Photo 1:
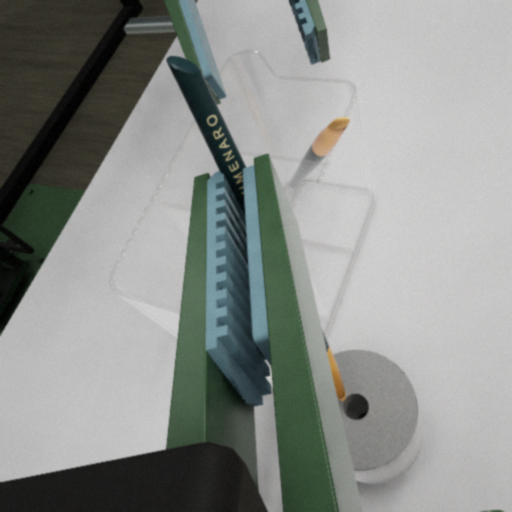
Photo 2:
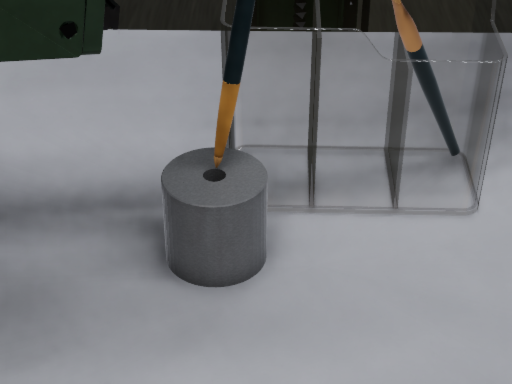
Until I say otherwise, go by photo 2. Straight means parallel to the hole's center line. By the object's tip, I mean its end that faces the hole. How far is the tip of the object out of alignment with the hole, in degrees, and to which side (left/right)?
10.2 degrees, left

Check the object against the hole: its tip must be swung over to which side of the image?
Right

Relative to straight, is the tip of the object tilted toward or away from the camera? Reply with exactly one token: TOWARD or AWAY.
TOWARD

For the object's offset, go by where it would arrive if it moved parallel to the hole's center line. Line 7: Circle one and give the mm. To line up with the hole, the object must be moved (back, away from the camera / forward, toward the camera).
Forward, toward the camera, 5.0 mm

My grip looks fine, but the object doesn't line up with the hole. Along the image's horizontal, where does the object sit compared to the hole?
To the right of it.

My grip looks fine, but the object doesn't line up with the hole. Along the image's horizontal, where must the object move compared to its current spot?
To the left of it.

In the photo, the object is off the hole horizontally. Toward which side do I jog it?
The left side
